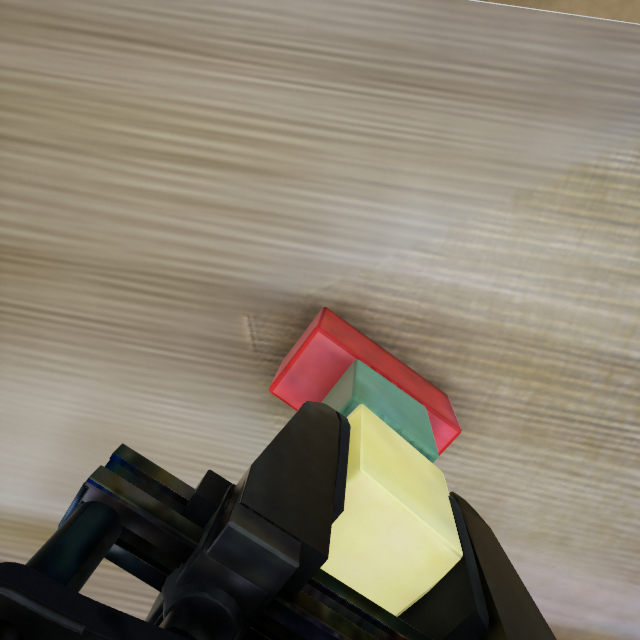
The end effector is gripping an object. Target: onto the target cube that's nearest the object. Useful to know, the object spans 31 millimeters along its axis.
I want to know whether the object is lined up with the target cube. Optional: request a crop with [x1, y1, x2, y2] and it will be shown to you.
[240, 320, 500, 580]
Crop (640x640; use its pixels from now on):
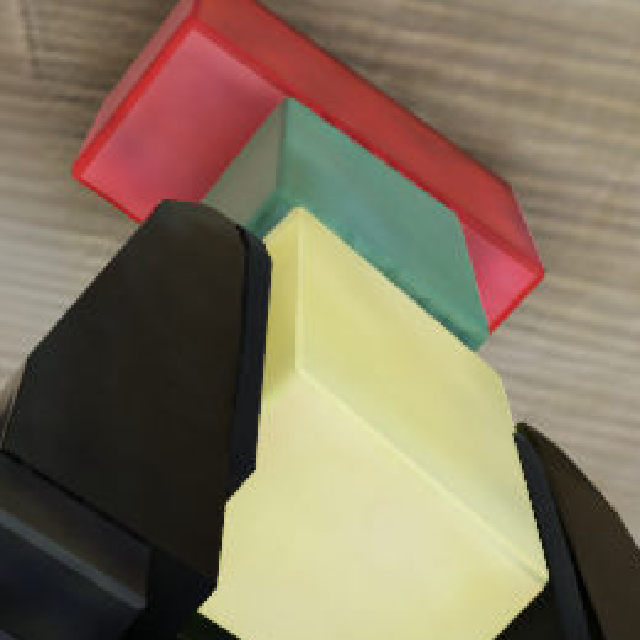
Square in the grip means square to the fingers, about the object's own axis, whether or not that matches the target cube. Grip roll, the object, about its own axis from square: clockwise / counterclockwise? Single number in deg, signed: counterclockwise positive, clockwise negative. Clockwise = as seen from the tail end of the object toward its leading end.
-7
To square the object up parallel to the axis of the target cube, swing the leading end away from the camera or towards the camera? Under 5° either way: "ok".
ok
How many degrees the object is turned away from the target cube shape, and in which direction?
6° clockwise
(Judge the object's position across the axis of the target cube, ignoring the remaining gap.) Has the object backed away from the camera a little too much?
No
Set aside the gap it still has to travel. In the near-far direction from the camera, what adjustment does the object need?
Move it farther from the camera.
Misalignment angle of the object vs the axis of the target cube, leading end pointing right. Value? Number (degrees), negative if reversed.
0
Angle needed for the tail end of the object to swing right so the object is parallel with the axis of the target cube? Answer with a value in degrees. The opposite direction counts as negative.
0
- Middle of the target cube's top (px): [308, 355]
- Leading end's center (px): [308, 376]
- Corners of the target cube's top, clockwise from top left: [281, 185], [497, 336], [332, 513], [127, 374]
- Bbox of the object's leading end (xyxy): [119, 200, 502, 539]
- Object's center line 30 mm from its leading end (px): [307, 584]
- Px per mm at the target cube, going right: 9.1
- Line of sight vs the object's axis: 33°
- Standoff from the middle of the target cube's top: 5.2 mm
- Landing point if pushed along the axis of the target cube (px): [308, 349]
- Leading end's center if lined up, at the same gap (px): [307, 382]
